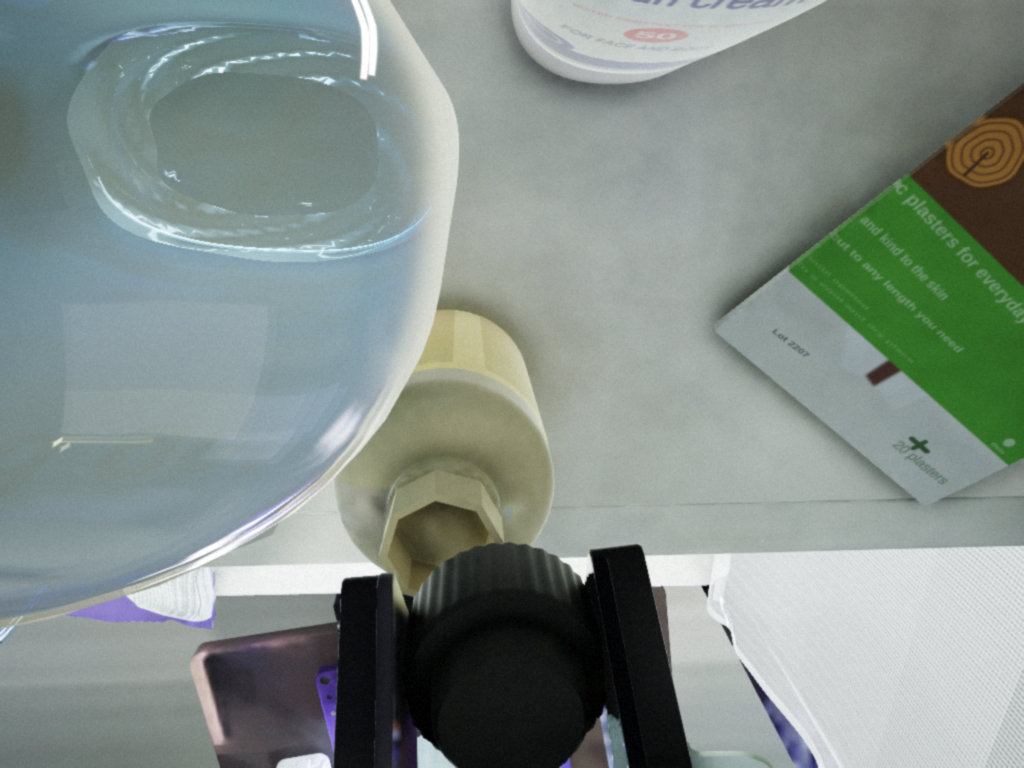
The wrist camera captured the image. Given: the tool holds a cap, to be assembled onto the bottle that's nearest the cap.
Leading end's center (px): x=502, y=626
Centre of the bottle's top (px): x=441, y=550
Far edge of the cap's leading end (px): x=502, y=707
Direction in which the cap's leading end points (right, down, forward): [-0.06, -0.26, 0.96]
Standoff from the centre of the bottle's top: 26.6 mm
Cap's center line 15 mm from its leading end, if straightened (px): x=507, y=696
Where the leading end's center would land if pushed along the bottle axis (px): x=495, y=537
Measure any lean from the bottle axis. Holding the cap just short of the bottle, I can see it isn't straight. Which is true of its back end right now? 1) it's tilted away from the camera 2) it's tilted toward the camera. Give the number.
2
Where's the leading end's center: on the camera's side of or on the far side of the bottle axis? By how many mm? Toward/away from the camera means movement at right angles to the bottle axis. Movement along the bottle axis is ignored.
2.3 mm to the camera's side
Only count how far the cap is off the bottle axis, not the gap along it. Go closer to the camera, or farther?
Farther.
